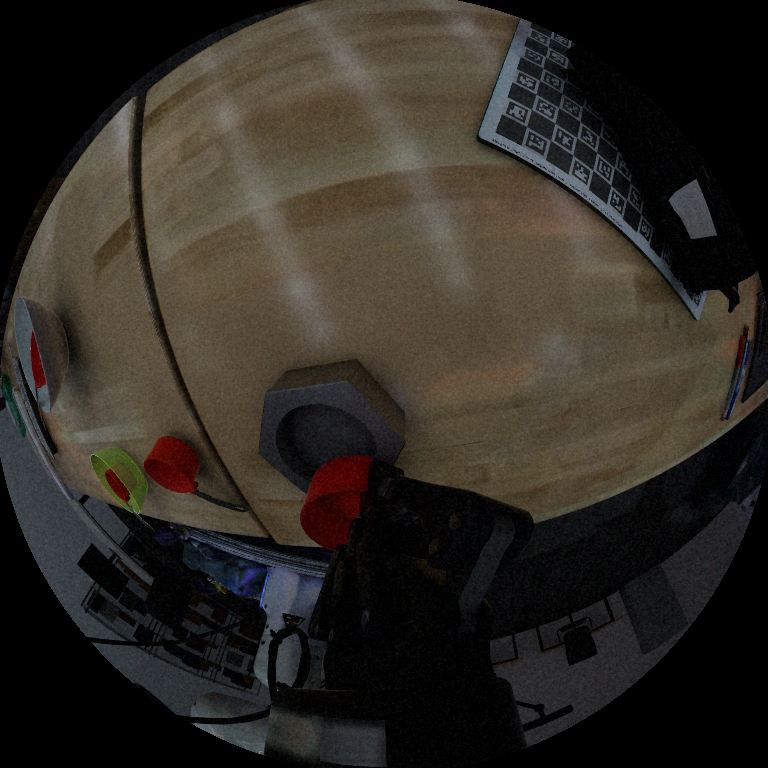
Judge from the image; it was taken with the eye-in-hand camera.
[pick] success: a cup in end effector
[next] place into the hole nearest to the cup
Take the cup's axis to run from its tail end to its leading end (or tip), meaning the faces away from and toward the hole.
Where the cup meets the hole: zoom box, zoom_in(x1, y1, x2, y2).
zoom_in(220, 330, 520, 630)
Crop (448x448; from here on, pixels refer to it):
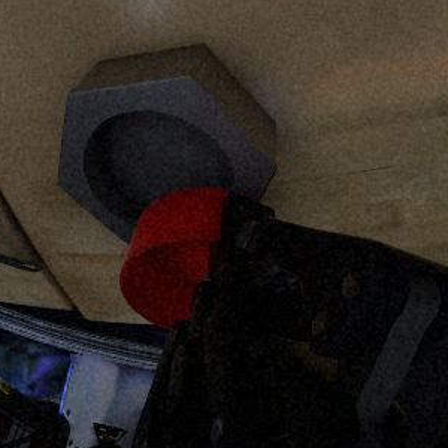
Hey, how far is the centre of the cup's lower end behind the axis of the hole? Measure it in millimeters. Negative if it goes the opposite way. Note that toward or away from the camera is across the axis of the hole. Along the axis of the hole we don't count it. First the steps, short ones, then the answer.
Leading end at (208, 239), hole at (156, 179)
Gap along the axis ≈ 4.2 mm
Pushed straight in, it lands at (209, 233)
Its miss has a component of 37.8 px away from the viewer
Scale that way ≈ 1.48 px/mm
Offset = 37.8 / 1.48 = 25.5 mm
=> 25.5
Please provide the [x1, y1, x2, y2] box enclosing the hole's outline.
[83, 111, 235, 234]
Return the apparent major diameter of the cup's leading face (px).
141
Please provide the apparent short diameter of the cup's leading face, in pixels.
96
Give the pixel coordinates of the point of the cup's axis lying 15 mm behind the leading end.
(206, 262)
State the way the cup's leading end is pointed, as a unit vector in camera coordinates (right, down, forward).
[-0.02, -0.39, 0.92]
